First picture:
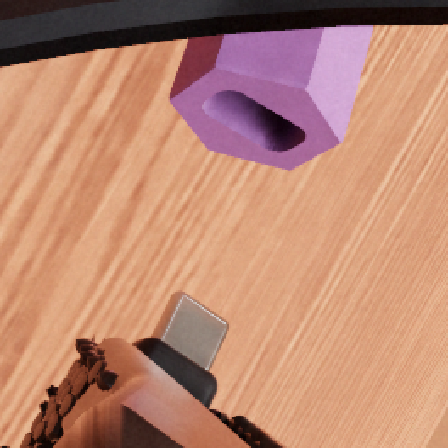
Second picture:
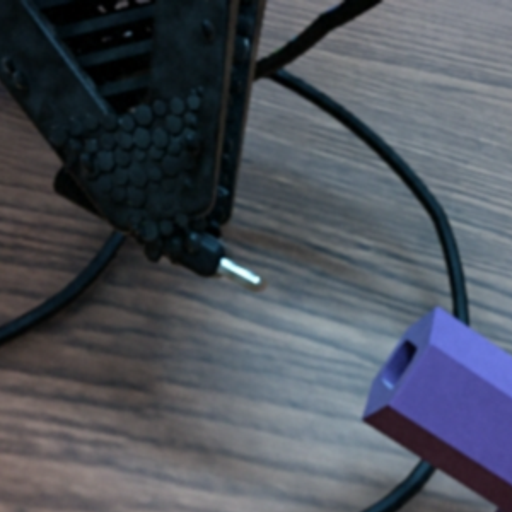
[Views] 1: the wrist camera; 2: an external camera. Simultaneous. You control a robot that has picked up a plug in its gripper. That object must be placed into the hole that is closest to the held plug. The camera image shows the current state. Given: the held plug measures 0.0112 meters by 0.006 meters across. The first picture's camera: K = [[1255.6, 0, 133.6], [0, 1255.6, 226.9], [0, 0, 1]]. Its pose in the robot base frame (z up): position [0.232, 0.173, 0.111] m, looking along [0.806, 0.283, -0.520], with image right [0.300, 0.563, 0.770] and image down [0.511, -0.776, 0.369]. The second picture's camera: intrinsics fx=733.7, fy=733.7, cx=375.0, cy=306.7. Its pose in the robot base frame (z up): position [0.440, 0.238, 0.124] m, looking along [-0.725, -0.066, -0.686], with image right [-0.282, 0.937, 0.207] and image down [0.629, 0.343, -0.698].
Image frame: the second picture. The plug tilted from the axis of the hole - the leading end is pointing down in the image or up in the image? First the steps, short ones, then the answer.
Leading end at [263, 288]
30 mm back along its center line: [96, 194]
If it were straight, that would be at [96, 179]
The difference has a component of 13.6 px down in the image
At about 6.49 px/mm, that's 13.6 / 6.49 = 2.1 mm
Its tail end leans asin(2.1 / 30) = 4° that way, so its leading end points up in the image
Final answer: up

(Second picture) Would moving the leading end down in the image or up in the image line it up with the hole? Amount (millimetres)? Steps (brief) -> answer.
Leading end at [263, 288], hole at [398, 363]
Gap along the axis ≈ 25.3 mm
Pushed straight in, it lands at [394, 373]
Its miss has a component of 10.9 px down in the image
Scale that way ≈ 6.08 px/mm
Offset = 10.9 / 6.08 = 1.8 mm
Final answer: up, 1.8 mm

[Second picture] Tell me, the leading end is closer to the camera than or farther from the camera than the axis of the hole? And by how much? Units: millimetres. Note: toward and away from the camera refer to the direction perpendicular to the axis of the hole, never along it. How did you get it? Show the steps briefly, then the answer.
The second picture: leading end at [263, 288], hole at [398, 363]
The first picture: leading end at [203, 306], hole at [254, 121]
Let g be the gap along the axis, d the offset away from the second picture's camera, and s the offset downward in the second picture
s ≈ 1.8 mm
In the second picture it looks 24.3 mm out along the axis: 0.97 g + 0.22 d = 24.3
In the first picture it looks 0.5 mm across the axis (right is positive): -0.93 d - 0.37 s = 0.5
Solving: g = 25.3 mm, d = -1.3 mm
Final answer: closer, 1.3 mm

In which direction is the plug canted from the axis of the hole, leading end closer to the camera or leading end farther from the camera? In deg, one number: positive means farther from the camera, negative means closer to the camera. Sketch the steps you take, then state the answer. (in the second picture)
If it were straight, the plug would be seen about 89° from end-on
It's seen about 96° from end-on
Its tail end leans 96 - 89 = 7° farther from the camera, so its leading end points closer to the camera
Final answer: -7
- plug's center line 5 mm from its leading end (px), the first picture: [186, 341]
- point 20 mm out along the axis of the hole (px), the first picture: [212, 259]
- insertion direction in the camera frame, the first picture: [0.29, -0.85, 0.43]
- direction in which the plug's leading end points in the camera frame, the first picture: [0.42, -0.81, 0.40]
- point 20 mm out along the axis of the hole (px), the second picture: [297, 296]
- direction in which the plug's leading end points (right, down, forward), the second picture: [0.87, 0.49, 0.04]
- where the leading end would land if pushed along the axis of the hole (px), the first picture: [255, 131]

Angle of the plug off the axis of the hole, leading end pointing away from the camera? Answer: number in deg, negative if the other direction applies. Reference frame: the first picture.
-1

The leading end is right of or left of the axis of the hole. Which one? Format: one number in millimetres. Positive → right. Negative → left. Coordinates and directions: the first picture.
0.5
